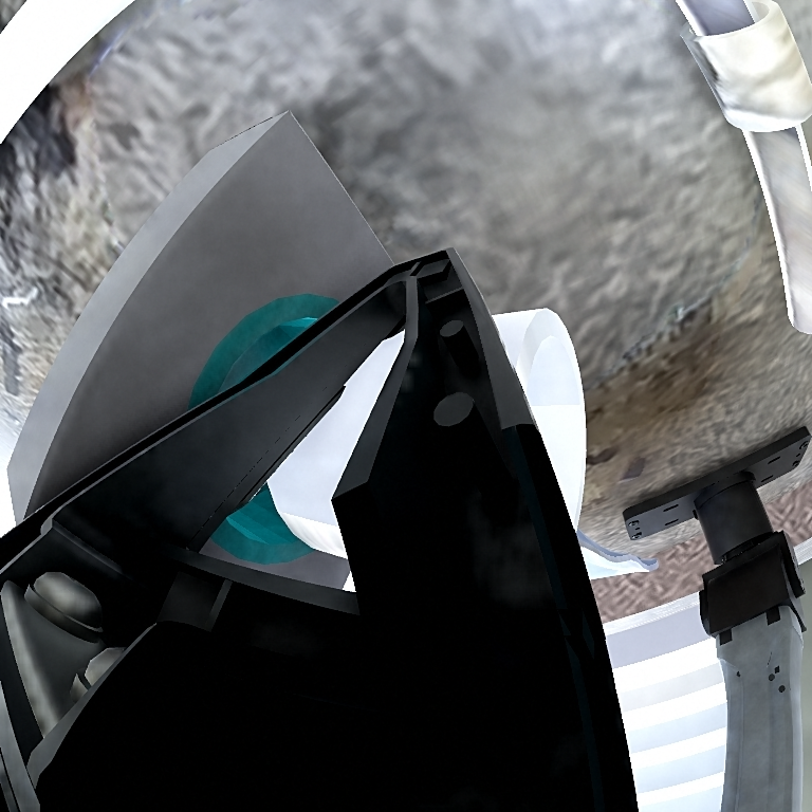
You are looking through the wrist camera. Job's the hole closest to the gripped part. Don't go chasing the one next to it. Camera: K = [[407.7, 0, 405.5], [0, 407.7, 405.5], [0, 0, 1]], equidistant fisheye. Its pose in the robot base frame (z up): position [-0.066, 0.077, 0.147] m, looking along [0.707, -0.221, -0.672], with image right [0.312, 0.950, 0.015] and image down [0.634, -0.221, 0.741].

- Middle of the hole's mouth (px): (307, 436)
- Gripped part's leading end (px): (353, 448)
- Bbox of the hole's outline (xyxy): [206, 317, 378, 544]
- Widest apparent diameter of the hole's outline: 232 px
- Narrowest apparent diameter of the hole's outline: 166 px
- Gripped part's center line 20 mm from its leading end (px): (436, 452)
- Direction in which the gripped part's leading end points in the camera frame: [-0.81, 0.03, 0.59]
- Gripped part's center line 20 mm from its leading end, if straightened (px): (437, 474)
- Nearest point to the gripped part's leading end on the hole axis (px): (326, 442)
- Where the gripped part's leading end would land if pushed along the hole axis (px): (334, 442)

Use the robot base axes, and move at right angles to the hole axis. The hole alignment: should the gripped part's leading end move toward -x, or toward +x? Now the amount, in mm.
7.4 mm -x

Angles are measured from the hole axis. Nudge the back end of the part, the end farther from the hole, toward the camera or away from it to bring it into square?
Away from it

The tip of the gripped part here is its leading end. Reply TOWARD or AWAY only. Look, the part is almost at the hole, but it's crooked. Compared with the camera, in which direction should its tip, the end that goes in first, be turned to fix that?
TOWARD

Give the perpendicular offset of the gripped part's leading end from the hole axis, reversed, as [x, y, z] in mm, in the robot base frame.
[-7.4, -2.0, 3.4]

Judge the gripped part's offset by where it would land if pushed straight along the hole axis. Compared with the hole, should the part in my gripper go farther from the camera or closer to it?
It should go closer to the camera.

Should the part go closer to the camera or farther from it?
Closer

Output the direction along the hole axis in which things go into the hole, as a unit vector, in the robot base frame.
[0.00, -0.86, -0.50]
